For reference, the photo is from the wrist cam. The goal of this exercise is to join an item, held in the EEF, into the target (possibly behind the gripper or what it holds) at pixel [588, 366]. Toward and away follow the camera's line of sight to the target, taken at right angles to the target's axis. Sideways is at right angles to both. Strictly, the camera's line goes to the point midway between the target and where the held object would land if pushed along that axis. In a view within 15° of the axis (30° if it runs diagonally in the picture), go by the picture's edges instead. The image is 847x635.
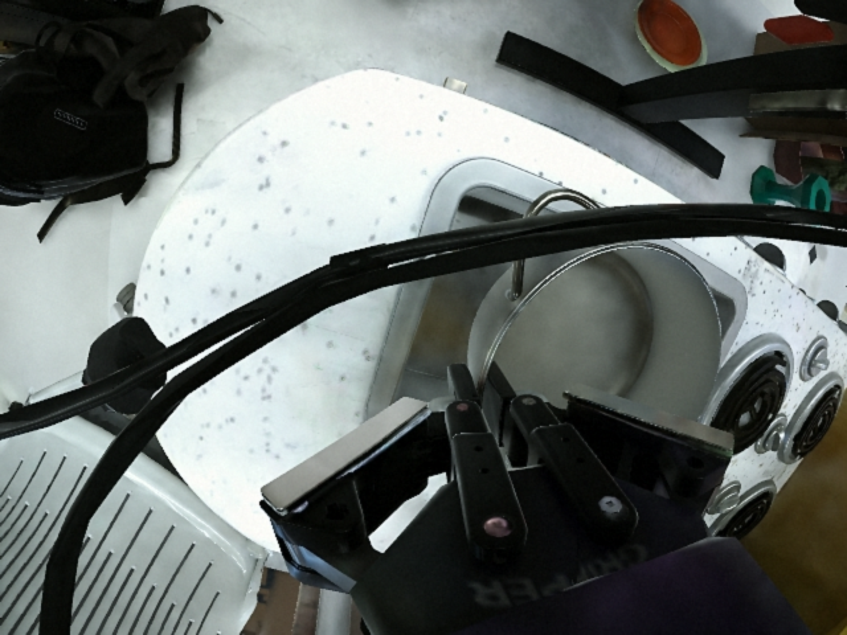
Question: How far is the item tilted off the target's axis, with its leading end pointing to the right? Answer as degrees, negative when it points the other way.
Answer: -4
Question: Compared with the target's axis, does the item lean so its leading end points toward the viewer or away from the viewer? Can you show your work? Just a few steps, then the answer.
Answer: If it were straight, the item would be seen about 35° from end-on
It's seen about 33° from end-on
Its tail end leans 35 - 33 = 2° toward the viewer, so its leading end points away from the viewer
So: Away
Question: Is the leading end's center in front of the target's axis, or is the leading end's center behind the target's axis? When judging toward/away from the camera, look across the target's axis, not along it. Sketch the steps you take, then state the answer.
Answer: Leading end at (565, 342), target at (588, 366)
Gap along the axis ≈ 8.7 mm
Pushed straight in, it lands at (559, 336)
Its miss has a component of 42.2 px toward the viewer
Scale that way ≈ 1.28 px/mm
Offset = 42.2 / 1.28 = 33.0 mm
So: In front
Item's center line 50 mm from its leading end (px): (607, 380)
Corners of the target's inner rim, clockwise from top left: (466, 178), (740, 304), (643, 470), (382, 431)
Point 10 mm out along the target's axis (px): (595, 374)
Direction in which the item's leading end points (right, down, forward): [-0.07, -0.30, 0.95]
